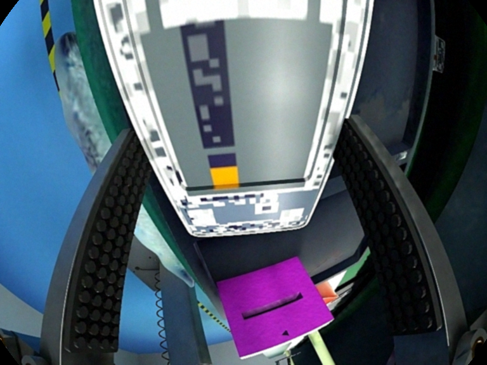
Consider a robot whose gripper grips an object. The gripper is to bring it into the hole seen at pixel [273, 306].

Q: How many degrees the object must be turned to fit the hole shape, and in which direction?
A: 14° counterclockwise

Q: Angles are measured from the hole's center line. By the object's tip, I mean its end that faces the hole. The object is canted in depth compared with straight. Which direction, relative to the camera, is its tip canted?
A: Away from the camera

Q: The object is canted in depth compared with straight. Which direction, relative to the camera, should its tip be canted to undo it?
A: Toward the camera

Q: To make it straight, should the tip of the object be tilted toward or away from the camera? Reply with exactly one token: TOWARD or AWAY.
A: TOWARD

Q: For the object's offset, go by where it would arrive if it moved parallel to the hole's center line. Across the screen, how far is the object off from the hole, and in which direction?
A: 26 mm to the left

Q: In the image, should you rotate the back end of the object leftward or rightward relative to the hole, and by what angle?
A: Leftward, 3°

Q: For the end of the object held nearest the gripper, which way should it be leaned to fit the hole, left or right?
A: left
